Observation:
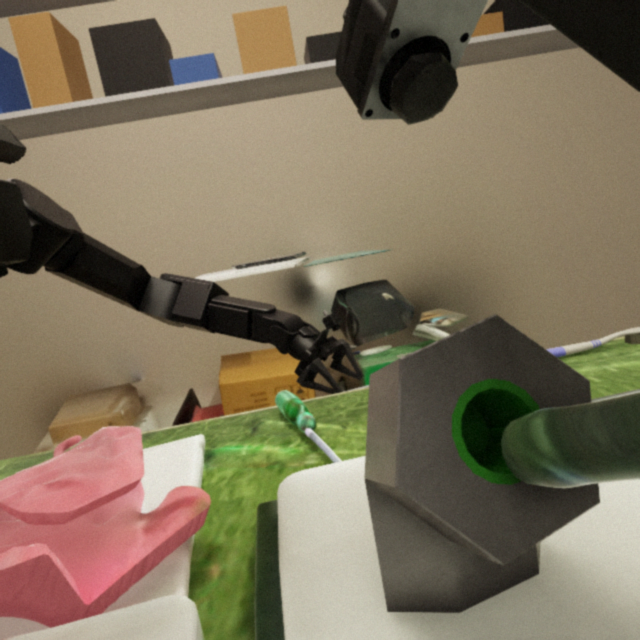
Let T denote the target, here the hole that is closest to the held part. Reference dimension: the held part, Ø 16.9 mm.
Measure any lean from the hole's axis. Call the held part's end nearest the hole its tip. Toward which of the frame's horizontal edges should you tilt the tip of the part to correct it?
Toward the top edge
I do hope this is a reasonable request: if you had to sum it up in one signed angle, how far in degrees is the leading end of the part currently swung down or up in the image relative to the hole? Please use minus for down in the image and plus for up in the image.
-6.2°
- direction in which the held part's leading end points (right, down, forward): [-0.29, 0.36, 0.89]
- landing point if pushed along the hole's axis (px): (507, 451)
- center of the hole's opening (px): (500, 430)
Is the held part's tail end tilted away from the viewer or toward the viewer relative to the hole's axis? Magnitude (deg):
7.7° away
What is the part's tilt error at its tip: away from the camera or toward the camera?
The tip is off by 7.7° toward the camera.
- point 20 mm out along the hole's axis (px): (550, 427)
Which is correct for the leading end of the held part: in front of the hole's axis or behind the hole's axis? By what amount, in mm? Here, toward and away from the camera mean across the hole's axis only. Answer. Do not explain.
1.3 mm behind
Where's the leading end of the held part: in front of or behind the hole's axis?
behind
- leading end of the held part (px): (522, 451)
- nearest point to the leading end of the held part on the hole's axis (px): (515, 429)
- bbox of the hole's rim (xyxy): [461, 388, 538, 473]
